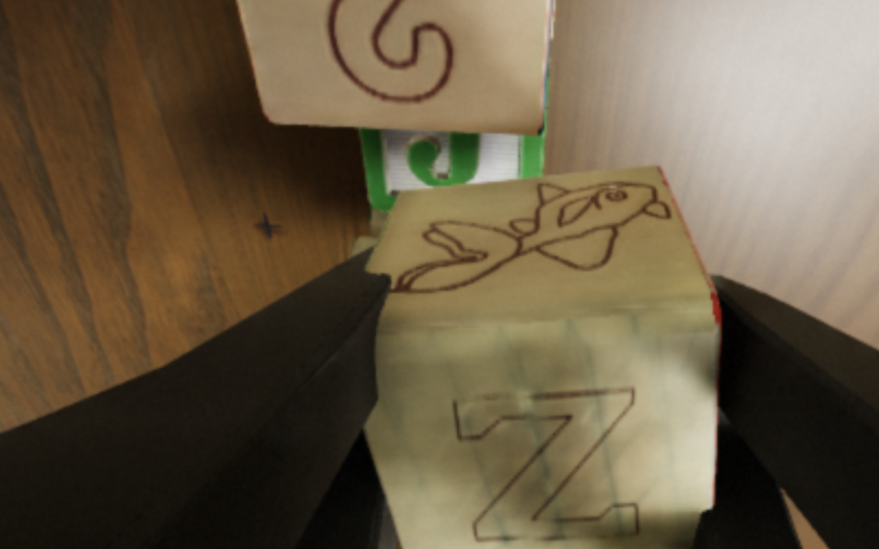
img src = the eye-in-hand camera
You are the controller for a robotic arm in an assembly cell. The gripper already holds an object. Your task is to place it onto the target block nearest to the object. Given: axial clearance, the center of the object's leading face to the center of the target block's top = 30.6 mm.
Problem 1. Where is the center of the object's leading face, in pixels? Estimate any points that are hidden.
(541, 280)
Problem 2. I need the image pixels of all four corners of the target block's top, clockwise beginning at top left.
(345, 46), (552, 57), (540, 221), (368, 212)
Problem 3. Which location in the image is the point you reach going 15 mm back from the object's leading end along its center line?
(541, 354)
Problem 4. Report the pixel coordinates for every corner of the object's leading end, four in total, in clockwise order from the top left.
(401, 185), (658, 159), (661, 361), (445, 378)
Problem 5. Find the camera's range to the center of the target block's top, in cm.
10.7 cm
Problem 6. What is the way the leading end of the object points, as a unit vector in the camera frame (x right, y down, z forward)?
[0.02, -0.49, 0.87]
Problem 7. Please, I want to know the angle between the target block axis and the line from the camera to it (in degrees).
31
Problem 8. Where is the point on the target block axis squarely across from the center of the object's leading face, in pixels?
(425, 265)
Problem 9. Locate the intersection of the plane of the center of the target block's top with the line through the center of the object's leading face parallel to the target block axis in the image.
(541, 155)
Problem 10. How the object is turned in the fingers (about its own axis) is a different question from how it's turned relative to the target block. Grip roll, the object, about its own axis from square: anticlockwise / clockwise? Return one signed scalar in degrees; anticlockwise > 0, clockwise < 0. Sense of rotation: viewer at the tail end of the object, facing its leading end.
9
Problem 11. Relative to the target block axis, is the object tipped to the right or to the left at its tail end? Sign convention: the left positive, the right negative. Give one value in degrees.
1
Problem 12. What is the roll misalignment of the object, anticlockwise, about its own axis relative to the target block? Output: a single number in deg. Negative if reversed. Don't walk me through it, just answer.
9
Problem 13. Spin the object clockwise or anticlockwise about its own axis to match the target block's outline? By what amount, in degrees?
9° clockwise
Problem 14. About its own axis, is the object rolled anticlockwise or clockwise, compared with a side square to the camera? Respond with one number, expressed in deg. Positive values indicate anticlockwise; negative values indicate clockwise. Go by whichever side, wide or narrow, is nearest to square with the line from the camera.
5
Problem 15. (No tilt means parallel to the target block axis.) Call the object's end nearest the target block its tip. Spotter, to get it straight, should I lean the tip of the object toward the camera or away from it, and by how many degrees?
Toward the camera, 10°
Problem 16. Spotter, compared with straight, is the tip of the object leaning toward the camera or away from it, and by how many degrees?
Away from the camera, 10°
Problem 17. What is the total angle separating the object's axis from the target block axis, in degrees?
10
